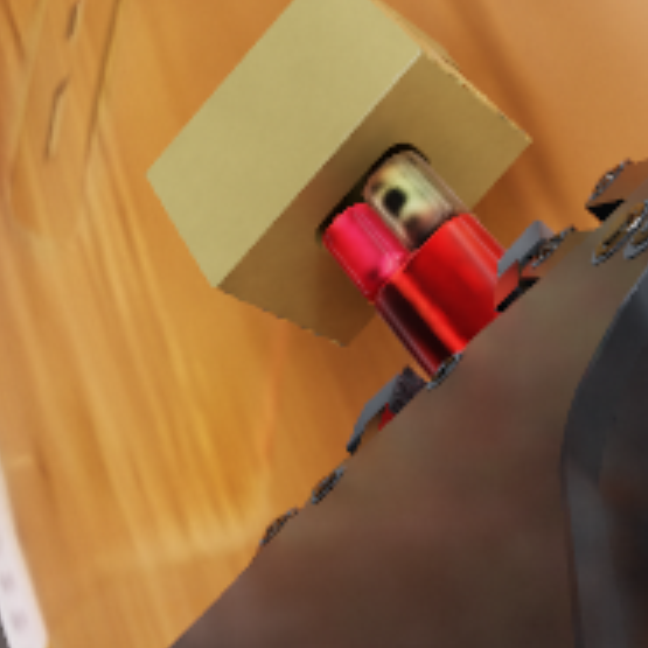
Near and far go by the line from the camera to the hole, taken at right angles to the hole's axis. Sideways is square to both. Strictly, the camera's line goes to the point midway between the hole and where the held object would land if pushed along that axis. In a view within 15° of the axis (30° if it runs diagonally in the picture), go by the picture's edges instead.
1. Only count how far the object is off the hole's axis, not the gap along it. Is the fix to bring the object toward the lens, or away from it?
Away from the lens, 2.0 mm.
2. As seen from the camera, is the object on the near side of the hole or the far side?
near
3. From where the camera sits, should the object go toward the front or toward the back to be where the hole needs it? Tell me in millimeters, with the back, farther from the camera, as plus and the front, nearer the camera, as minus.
+2.0 mm
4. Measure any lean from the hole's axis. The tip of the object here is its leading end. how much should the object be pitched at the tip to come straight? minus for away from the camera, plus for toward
-5°
